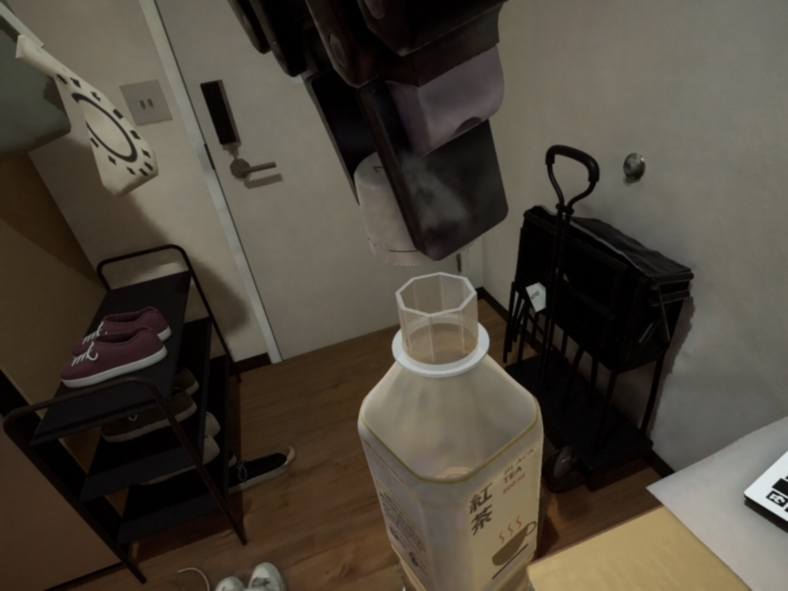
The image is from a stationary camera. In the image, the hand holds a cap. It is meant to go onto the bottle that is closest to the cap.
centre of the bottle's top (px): (434, 292)
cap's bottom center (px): (427, 232)
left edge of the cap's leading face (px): (370, 244)
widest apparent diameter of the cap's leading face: 118 px
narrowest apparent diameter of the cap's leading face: 56 px
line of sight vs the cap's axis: 62°
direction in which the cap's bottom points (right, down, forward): [0.23, 0.78, 0.57]
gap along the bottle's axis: 25.1 mm
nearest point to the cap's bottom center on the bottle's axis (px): (427, 218)
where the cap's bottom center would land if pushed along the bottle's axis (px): (435, 309)
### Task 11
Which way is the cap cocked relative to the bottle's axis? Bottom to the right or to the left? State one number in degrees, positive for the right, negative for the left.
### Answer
6
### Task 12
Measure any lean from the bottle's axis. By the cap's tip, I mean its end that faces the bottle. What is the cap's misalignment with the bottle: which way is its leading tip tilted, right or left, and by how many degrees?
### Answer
Right, 6 degrees
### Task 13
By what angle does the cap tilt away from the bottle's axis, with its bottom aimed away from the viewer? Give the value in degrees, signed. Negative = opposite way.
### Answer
4
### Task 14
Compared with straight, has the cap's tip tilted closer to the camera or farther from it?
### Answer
Farther from the camera.
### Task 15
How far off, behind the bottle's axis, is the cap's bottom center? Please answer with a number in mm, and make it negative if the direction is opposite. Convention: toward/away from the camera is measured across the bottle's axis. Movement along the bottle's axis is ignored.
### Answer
-9.6
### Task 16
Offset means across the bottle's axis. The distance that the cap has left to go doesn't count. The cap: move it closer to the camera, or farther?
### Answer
Farther
